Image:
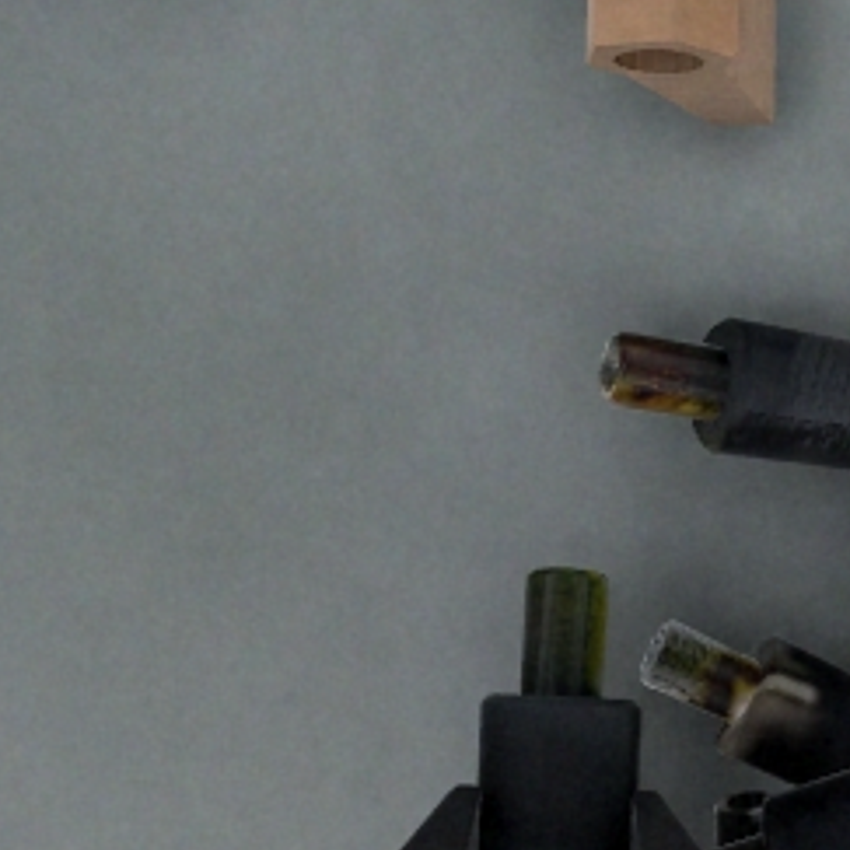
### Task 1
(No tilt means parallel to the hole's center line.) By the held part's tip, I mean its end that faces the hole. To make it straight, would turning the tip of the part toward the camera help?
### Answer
Yes
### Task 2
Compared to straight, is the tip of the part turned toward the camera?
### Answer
No
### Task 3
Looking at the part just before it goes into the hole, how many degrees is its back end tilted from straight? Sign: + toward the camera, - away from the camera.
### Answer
+20°
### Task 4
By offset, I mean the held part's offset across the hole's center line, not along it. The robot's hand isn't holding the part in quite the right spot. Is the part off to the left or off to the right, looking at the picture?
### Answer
It's off to the left.
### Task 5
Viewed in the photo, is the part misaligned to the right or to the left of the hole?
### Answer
Left
